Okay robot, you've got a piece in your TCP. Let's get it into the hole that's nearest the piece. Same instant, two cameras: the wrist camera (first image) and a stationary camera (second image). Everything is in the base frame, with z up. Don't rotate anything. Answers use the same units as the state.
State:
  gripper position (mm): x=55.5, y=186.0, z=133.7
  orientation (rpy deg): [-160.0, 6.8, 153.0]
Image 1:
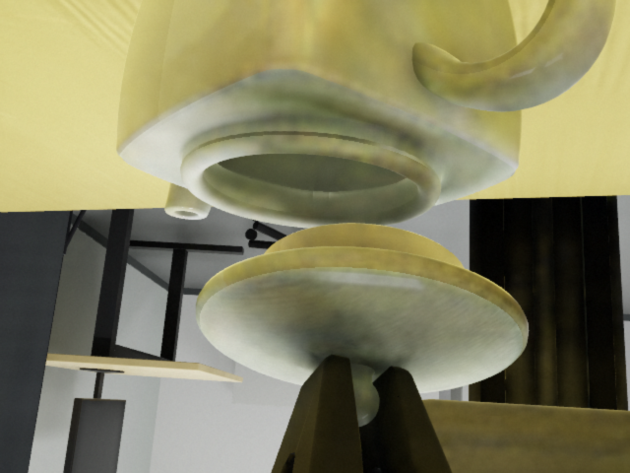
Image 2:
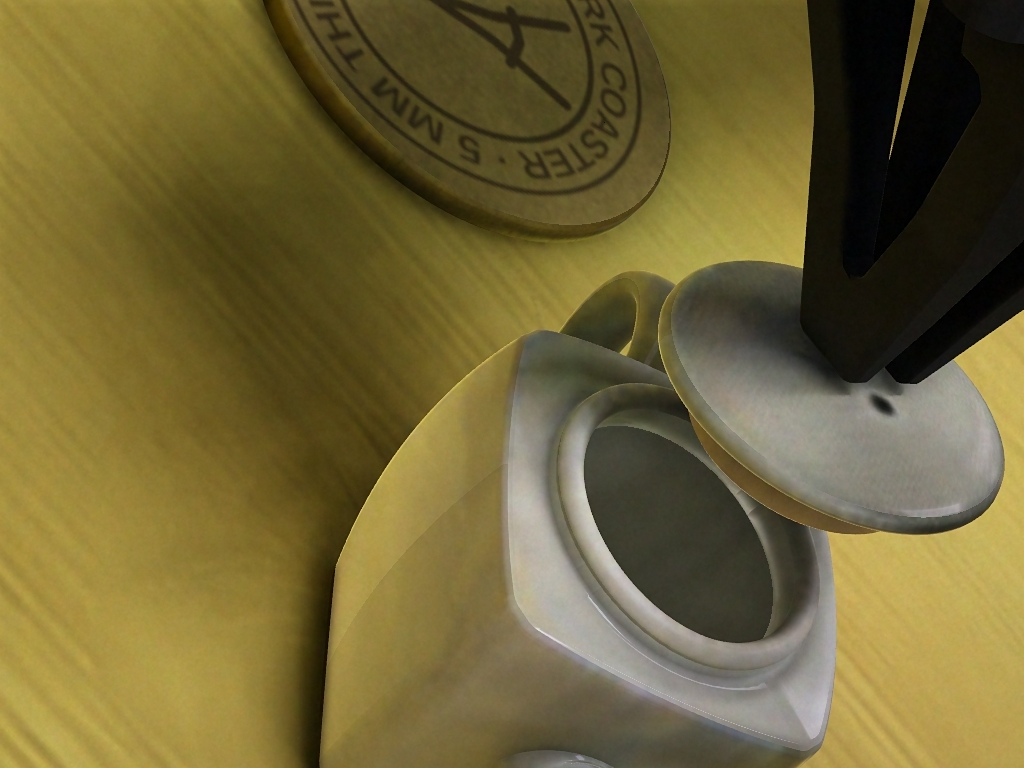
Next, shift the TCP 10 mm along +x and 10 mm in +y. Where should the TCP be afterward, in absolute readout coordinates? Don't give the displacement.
x=65.5, y=196.0, z=133.7
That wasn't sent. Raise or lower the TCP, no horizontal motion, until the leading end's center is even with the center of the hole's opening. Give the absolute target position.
x=55.5, y=186.0, z=118.9
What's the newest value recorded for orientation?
[-160.0, 6.8, 153.0]
